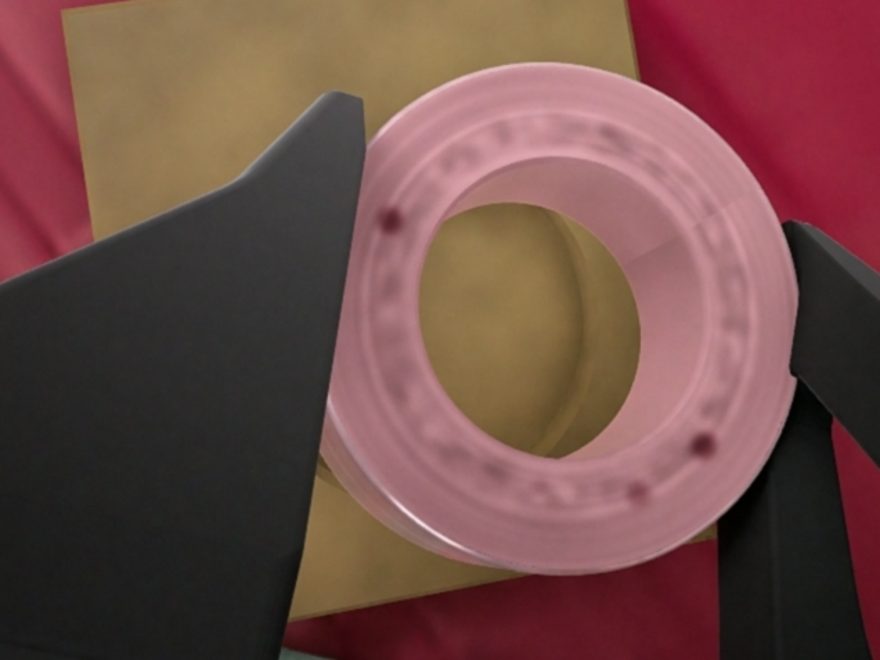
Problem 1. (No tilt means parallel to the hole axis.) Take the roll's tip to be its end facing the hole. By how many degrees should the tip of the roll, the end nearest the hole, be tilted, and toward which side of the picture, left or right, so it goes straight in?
7° to the right

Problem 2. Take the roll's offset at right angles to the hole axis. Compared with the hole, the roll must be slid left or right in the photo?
Left

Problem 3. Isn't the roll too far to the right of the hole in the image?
Yes

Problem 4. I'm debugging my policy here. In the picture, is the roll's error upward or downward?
Upward

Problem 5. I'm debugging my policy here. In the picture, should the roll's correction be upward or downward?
Downward

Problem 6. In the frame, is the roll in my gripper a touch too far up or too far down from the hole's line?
up

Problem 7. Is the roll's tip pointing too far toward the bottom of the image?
Yes

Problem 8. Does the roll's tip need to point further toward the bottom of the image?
No

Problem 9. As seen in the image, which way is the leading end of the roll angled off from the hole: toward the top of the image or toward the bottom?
bottom
